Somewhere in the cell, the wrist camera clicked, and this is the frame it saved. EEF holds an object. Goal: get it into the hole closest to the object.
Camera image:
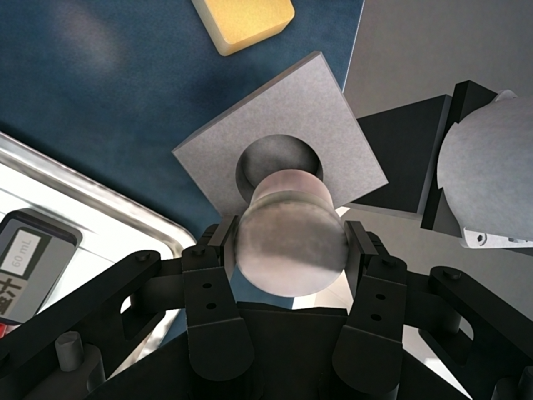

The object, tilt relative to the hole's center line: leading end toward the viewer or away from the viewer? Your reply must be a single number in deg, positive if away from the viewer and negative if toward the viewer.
0
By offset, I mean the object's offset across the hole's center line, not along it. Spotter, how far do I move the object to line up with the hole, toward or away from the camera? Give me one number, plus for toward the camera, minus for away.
+13.9 mm
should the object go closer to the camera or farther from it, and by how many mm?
closer to the camera, 13.9 mm
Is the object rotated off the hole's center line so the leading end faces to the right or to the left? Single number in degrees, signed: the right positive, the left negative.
1
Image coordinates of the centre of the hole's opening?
(278, 177)
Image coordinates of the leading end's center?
(291, 205)
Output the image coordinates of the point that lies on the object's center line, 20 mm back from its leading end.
(290, 222)
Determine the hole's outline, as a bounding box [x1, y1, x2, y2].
[235, 134, 323, 216]
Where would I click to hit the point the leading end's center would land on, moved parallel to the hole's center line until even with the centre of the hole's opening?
(291, 199)
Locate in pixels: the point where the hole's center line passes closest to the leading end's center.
(278, 183)
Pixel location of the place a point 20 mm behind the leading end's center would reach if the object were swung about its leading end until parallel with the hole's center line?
(291, 222)
